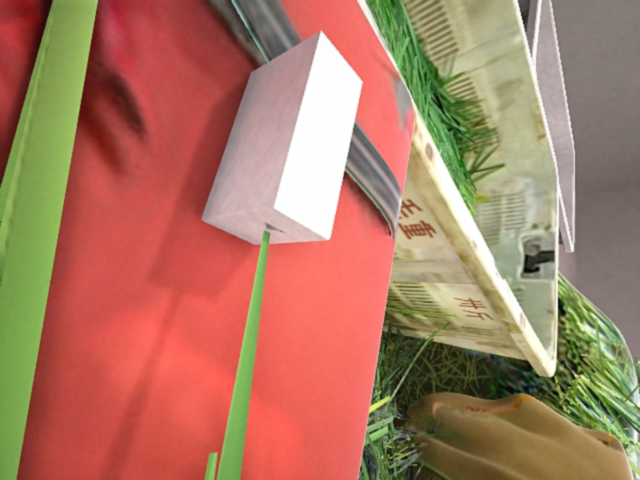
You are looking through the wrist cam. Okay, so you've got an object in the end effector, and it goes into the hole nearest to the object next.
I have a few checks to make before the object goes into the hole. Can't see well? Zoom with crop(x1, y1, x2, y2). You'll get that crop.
crop(150, 180, 330, 360)
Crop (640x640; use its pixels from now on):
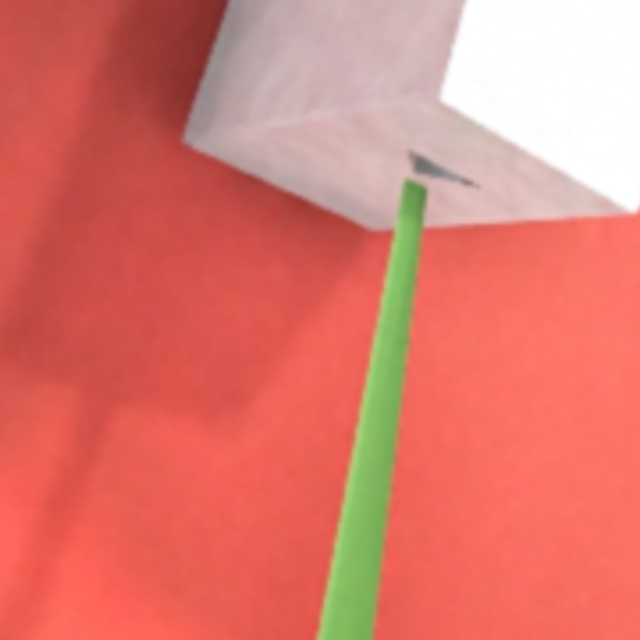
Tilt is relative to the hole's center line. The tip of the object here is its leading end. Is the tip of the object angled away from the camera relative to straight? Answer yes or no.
yes
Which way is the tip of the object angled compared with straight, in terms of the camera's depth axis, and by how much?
Away from the camera, 6°
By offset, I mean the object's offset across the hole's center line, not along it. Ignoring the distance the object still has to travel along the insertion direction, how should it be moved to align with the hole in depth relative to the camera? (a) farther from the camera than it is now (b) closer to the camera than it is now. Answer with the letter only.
a
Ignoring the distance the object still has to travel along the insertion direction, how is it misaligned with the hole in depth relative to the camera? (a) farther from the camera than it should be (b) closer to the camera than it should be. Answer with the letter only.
b
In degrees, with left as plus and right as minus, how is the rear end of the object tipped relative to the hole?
-5°
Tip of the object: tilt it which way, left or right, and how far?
5° to the right
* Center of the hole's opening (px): (428, 170)
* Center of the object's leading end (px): (414, 183)
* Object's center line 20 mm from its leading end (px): (361, 507)
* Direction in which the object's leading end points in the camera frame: [0.09, -0.92, 0.38]
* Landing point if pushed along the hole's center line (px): (422, 150)
